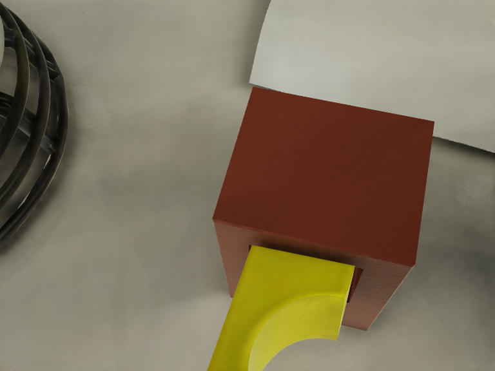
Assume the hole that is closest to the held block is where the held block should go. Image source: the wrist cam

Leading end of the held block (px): (299, 277)
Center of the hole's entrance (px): (301, 274)
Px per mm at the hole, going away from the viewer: 1.0
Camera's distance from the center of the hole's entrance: 18.5 cm
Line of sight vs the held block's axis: 63°
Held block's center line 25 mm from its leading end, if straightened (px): (281, 359)
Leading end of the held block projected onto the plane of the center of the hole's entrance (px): (302, 265)
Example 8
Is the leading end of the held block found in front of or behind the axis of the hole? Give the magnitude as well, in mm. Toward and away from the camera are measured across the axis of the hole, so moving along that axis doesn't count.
In front, 9.8 mm
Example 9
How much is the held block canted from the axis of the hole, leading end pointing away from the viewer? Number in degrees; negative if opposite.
9
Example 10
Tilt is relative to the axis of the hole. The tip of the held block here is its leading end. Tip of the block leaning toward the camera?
No
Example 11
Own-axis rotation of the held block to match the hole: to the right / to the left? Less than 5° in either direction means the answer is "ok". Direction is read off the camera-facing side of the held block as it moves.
ok
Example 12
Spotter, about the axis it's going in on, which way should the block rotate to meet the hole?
Clockwise
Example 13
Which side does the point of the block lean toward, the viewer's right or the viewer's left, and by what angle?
The viewer's right, 3°
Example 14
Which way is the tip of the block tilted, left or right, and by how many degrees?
Right, 3 degrees
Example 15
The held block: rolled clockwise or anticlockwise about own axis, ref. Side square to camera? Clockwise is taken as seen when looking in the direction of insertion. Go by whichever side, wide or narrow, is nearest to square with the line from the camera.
Anticlockwise
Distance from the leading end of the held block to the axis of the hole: 9.8 mm
